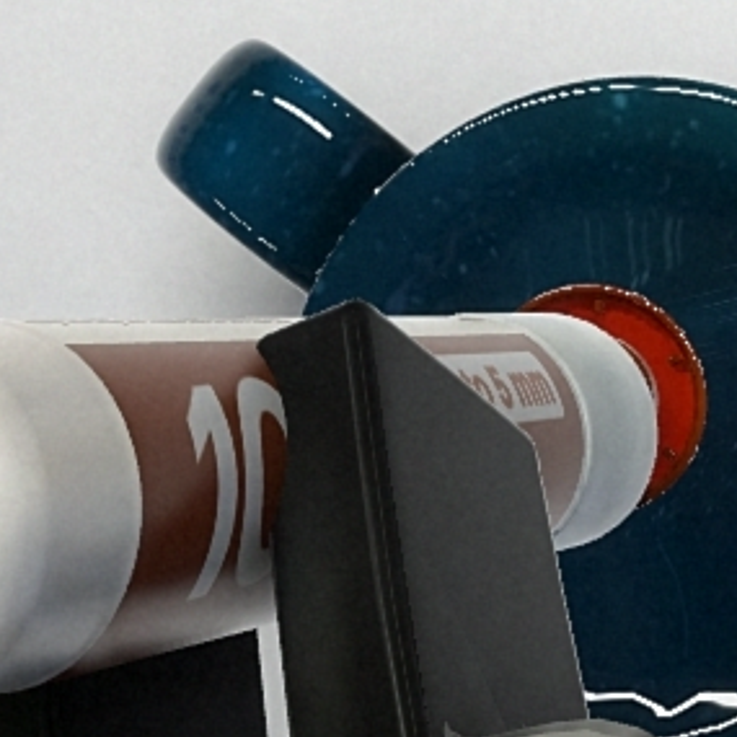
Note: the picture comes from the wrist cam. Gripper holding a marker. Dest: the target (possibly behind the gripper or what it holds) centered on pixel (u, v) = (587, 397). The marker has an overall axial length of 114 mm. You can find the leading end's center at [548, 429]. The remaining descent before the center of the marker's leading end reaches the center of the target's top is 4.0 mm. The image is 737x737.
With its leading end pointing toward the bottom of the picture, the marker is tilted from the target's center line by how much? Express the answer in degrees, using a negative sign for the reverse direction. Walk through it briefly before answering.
Leading end at [548, 429]
50 mm back along its center line: [268, 466]
If it were straight, that would be at [492, 419]
The difference has a component of 46.9 px toward the bottom of the picture
At about 17.3 px/mm, that's 46.9 / 17.3 = 2.7 mm
Its tail end leans asin(2.7 / 50) = 3° that way, so its leading end points toward the top of the picture
So: -3

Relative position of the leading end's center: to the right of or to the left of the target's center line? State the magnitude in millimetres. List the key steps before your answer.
Leading end at [548, 429], target at [587, 397]
Gap along the axis ≈ 4.0 mm
Pushed straight on, it lands at [551, 430]
Its miss has a component of 36.5 px to the left
Scale that way ≈ 12.45 px/mm
Offset = 36.5 / 12.45 = 2.9 mm
So: left, 2.9 mm

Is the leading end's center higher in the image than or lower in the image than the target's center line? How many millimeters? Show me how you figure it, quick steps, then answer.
Leading end at [548, 429], target at [587, 397]
Gap along the axis ≈ 4.0 mm
Pushed straight on, it lands at [551, 430]
Its miss has a component of 32.3 px toward the bottom of the picture
Scale that way ≈ 12.69 px/mm
Offset = 32.3 / 12.69 = 2.5 mm
So: lower, 2.5 mm

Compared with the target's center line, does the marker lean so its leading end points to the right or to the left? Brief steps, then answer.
Leading end at [548, 429]
50 mm back along its center line: [268, 466]
If it were straight, that would be at [492, 419]
The difference has a component of 228.5 px to the left
At about 16.72 px/mm, that's 228.5 / 16.72 = 13.7 mm
Its tail end leans asin(13.7 / 50) = 16° that way, so its leading end points to the right
So: right
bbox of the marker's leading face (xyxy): [442, 313, 659, 547]
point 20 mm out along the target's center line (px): [573, 390]
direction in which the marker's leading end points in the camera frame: [0.42, 0.15, 0.89]
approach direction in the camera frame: [0.16, 0.23, 0.96]
